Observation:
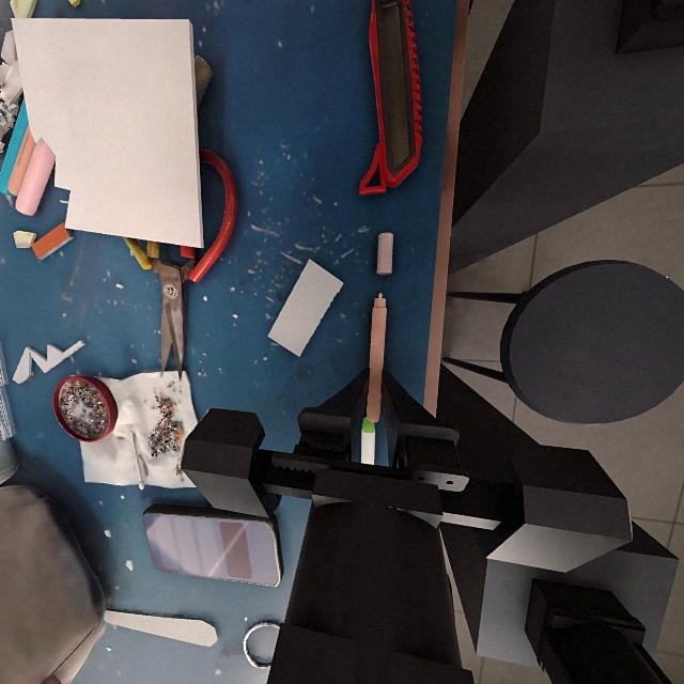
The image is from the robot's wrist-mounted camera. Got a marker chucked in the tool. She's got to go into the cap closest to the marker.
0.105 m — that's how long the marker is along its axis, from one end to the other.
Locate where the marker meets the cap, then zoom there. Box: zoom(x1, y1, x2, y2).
zoom(330, 250, 440, 360)
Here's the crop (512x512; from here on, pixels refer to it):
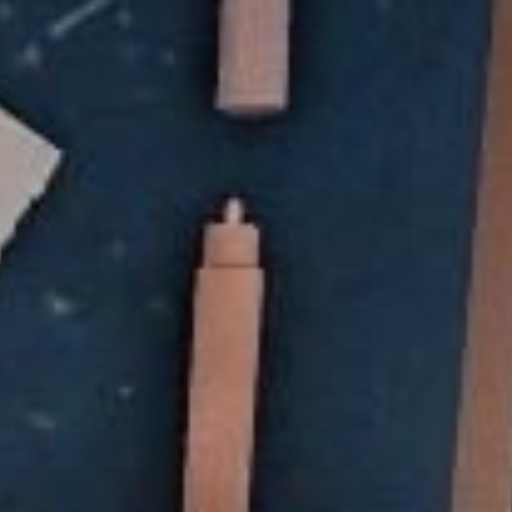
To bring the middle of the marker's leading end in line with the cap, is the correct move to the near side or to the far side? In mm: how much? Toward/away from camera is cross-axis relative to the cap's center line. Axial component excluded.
Can't tell exactly from this view: probably between 21 mm to the near side and 1 mm to the far side. A closer look or another angle would help.
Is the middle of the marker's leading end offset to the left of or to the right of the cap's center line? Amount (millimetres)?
Left, 2 mm
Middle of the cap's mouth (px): (250, 110)
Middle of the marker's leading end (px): (234, 200)
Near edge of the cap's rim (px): (251, 105)
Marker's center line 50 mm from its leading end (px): (216, 486)
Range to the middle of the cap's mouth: 18.7 cm
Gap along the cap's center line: 15 mm
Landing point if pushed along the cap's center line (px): (237, 112)
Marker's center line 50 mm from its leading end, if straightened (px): (222, 482)
